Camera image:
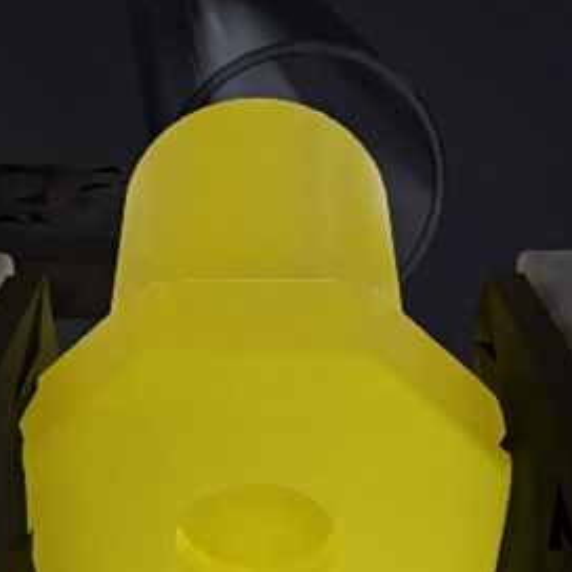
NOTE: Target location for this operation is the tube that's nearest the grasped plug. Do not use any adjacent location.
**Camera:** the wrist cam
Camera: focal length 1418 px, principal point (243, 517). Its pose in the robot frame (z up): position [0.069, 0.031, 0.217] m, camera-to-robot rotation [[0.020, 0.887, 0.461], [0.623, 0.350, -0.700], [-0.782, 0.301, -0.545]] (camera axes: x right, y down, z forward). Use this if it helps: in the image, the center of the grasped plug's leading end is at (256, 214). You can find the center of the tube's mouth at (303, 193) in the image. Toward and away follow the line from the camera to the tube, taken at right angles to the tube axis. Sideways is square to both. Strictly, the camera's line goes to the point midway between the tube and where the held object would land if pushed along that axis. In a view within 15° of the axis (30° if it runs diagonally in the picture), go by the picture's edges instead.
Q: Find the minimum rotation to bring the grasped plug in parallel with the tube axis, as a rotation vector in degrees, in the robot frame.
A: [-6, -9, 14]
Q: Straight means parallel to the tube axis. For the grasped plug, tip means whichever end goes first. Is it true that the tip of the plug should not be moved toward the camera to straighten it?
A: Yes
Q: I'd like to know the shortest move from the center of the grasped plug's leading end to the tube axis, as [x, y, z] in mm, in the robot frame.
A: [0.0, 1.9, -3.0]
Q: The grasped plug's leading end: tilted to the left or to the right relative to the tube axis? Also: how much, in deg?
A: right, 12°
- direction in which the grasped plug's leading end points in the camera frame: [0.01, -0.70, 0.71]
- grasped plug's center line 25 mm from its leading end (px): (256, 496)
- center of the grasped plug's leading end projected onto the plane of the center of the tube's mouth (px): (249, 196)
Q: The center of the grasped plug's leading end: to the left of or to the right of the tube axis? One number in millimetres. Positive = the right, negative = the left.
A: -3
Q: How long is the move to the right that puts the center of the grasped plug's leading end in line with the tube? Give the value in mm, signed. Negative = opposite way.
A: 3
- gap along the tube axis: 4 mm
